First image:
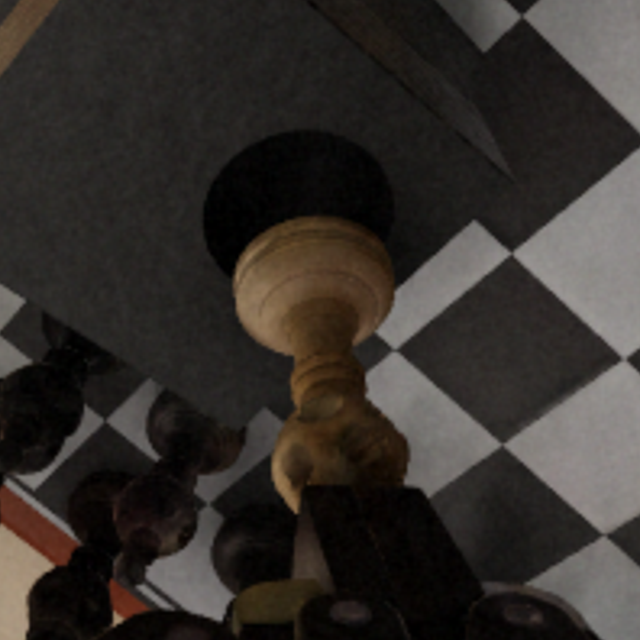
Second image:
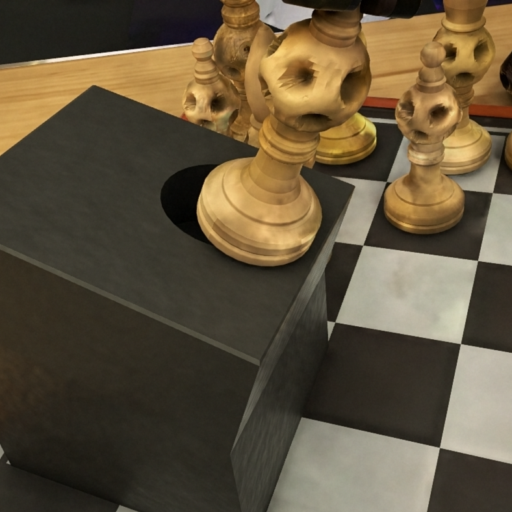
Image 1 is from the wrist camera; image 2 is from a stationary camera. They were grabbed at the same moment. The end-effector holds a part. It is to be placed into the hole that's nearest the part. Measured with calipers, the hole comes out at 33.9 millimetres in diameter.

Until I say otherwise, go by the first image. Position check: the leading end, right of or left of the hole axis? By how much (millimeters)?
Right, 0.3 mm
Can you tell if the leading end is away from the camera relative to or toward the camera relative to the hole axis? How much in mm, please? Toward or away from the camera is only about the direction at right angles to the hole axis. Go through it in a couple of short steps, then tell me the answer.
The first image: leading end at (311, 274), hole at (298, 218)
The second image: leading end at (254, 221), hole at (229, 204)
Let g be the gap along the axis, d the offset away from the first image's camera, and s the offset to the right in the first image
s ≈ 0.3 mm
In the first image it looks 10.1 mm out along the axis: 0.52 g + 0.86 d = 10.1
In the second image it looks -2.4 mm out along the axis: 0.81 g - 0.45 d + 0.38 s = -2.4
Solving: g = 2.6 mm, d = 10.2 mm
=> Away, 10.2 mm
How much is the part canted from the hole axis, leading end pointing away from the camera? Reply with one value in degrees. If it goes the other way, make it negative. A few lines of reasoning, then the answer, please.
Leading end at (311, 274)
30 mm back along its center line: (330, 398)
If it were straight, that would be at (334, 376)
The difference has a component of 21.5 px away from the camera
At about 4.77 px/mm, that's 21.5 / 4.77 = 4.5 mm
Its rear end leans asin(4.5 / 30) = 9° that way, so its leading end points toward the camera
=> -9
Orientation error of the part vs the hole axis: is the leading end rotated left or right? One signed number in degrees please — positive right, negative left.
3
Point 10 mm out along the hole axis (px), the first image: (304, 249)
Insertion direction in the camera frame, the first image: [-0.06, -0.64, 0.77]
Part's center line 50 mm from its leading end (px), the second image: (323, 42)
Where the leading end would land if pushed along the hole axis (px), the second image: (252, 230)
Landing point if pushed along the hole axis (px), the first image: (310, 266)
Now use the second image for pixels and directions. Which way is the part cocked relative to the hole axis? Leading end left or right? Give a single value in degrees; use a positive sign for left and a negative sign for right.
4
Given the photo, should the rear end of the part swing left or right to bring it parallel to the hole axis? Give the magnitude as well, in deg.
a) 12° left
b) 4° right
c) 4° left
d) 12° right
c
